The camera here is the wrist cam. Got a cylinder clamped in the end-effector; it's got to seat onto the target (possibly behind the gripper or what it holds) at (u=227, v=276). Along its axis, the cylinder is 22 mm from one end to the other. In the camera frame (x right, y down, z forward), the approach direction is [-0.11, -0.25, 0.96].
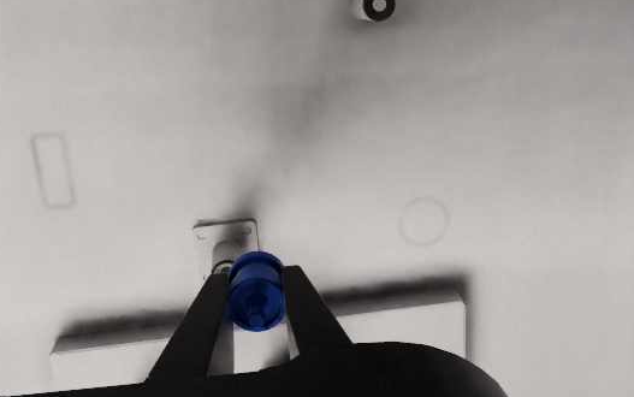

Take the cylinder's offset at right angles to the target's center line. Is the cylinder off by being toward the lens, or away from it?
Toward the lens, 1.9 mm.
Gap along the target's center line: 6.5 mm
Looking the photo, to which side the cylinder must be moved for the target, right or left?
Left
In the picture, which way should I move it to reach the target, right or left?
left
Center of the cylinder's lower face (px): [257, 277]
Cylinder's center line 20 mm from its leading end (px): [256, 316]
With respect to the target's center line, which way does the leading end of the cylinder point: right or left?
Right
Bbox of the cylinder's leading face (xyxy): [228, 250, 287, 304]
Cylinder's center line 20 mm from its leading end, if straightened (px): [262, 316]
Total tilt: 3°
